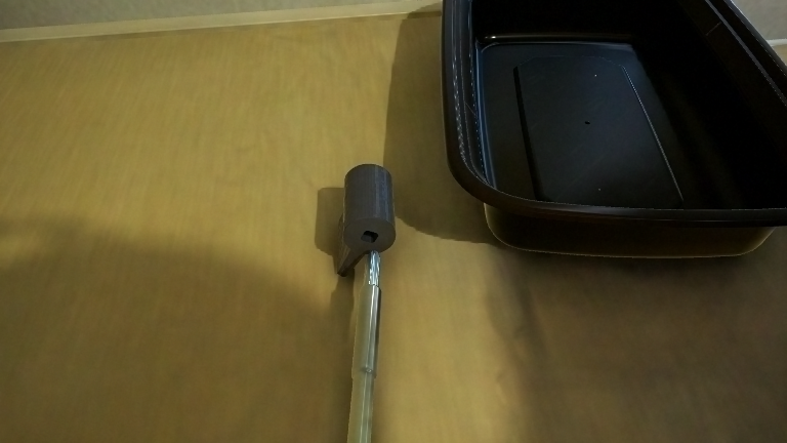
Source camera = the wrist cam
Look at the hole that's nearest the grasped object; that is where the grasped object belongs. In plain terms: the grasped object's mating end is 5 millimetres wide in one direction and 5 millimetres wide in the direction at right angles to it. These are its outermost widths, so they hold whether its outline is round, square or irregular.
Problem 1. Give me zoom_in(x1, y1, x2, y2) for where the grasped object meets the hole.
zoom_in(310, 200, 430, 320)
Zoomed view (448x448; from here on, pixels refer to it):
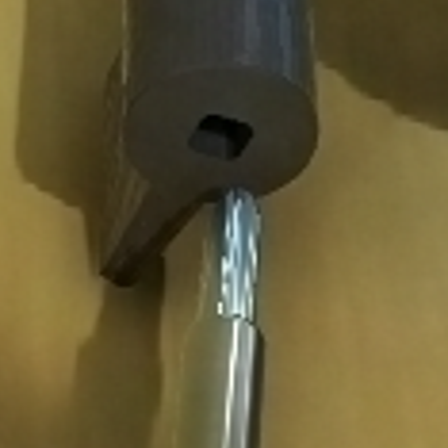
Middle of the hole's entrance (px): [220, 137]
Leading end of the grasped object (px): [236, 186]
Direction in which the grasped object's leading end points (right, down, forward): [0.03, -0.63, 0.77]
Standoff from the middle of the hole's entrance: 3 mm
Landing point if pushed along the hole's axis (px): [236, 168]
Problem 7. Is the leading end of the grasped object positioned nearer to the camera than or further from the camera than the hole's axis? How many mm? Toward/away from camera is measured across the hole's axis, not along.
Further, 5 mm
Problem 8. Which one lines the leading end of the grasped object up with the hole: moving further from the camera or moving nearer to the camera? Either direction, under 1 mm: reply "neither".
Nearer
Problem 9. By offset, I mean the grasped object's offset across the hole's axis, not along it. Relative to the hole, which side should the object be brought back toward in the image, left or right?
Left
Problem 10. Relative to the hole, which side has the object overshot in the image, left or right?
Right
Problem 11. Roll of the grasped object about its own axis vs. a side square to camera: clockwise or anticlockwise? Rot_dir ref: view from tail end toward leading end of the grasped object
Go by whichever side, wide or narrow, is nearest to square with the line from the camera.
Clockwise
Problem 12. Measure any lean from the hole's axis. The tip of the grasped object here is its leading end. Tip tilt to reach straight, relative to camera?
5° toward the camera.
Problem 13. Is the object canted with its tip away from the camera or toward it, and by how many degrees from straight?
Tip away from the camera, 5°
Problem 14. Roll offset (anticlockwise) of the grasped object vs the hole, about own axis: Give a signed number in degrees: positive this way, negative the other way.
4
